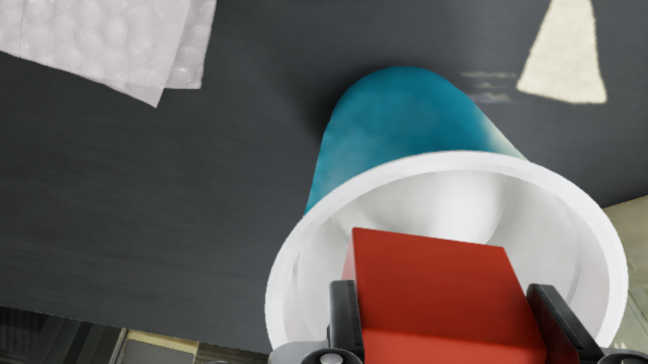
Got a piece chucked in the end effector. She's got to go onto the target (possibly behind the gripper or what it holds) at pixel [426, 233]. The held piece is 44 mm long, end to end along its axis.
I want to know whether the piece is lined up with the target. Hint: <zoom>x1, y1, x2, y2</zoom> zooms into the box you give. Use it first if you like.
<zoom>270, 114, 520, 364</zoom>
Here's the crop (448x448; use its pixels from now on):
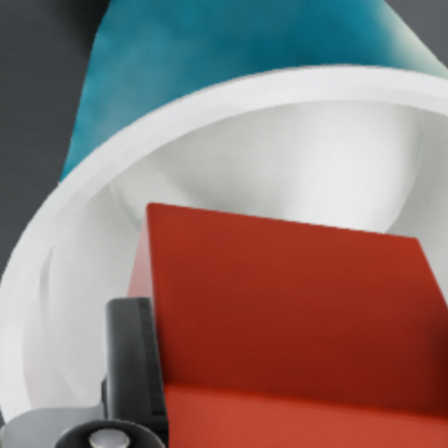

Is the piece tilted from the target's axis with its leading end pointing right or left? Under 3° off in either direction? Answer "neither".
neither

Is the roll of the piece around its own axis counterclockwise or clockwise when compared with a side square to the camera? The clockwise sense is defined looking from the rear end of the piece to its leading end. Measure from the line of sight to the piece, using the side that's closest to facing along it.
clockwise

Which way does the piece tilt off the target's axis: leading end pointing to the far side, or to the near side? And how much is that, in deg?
1° to the far side

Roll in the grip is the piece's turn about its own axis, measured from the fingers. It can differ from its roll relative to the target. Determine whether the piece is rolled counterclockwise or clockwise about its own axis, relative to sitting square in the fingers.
clockwise
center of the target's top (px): (280, 213)
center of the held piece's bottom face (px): (253, 329)
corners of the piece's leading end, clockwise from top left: (146, 198), (419, 235), (349, 445), (100, 415)
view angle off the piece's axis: 38°
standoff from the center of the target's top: 31.6 mm
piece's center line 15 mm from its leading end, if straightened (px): (265, 390)
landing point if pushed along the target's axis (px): (233, 222)
